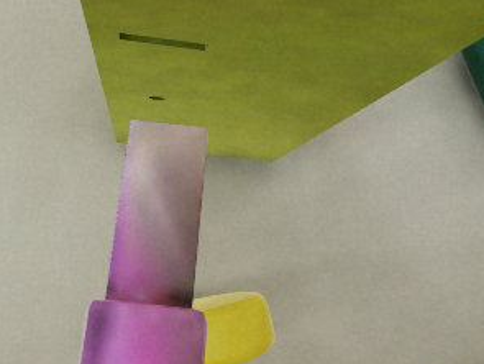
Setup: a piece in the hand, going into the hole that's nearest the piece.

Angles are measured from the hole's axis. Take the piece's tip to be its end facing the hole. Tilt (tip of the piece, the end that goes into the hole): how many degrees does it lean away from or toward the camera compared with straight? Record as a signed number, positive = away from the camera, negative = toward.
21°
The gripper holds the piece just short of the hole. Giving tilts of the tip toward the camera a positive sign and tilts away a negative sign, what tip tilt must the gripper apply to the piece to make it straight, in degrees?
+21°
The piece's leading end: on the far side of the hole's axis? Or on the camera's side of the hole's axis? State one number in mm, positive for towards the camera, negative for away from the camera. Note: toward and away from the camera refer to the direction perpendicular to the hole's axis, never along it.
+3
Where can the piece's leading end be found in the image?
[169, 125]
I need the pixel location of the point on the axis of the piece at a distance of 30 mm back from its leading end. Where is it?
[145, 335]
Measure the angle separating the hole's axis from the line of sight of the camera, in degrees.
74°
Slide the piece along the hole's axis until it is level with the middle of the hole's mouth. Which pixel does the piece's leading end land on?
[179, 38]
